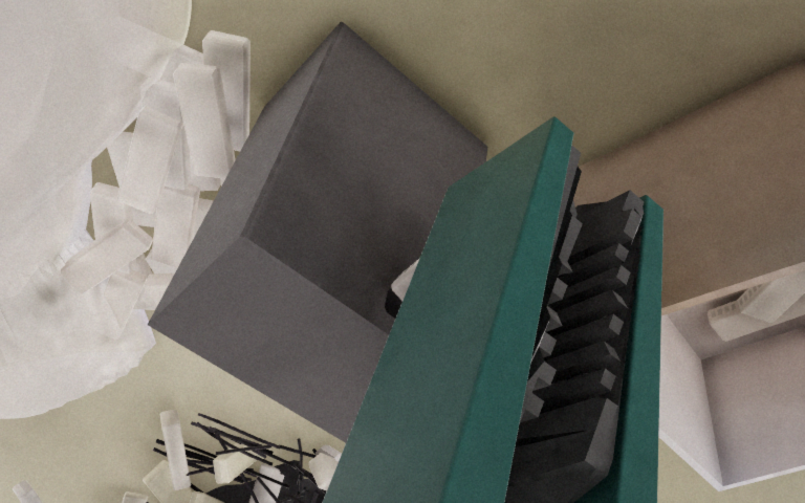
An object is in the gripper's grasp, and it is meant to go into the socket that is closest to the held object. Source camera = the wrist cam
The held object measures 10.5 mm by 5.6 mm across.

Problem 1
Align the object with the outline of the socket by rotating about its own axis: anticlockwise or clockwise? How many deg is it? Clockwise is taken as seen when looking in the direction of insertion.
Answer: Anticlockwise, 20 deg
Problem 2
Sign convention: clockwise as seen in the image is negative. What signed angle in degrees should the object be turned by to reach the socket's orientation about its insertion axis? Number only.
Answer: 20
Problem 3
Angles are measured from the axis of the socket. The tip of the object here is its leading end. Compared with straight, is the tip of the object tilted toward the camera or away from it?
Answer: The tip is tilted 5° toward the camera.
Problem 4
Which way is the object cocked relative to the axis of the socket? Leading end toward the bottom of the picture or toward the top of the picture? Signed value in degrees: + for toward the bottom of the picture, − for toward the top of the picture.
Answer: +3
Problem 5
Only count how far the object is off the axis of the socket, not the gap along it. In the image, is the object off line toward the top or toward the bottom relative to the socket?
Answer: Toward the top
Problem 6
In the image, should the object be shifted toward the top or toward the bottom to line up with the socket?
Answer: Toward the bottom
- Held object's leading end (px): x=411, y=301
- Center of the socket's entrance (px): x=409, y=313
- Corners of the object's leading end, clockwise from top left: x=397, y=275, x=434, y=315, x=425, y=329, x=387, y=288
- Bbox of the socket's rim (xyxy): [383, 284, 433, 342]
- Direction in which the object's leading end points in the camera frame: [-0.65, 0.55, 0.52]
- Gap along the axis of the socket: 1.5 mm
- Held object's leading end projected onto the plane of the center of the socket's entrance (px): x=406, y=305
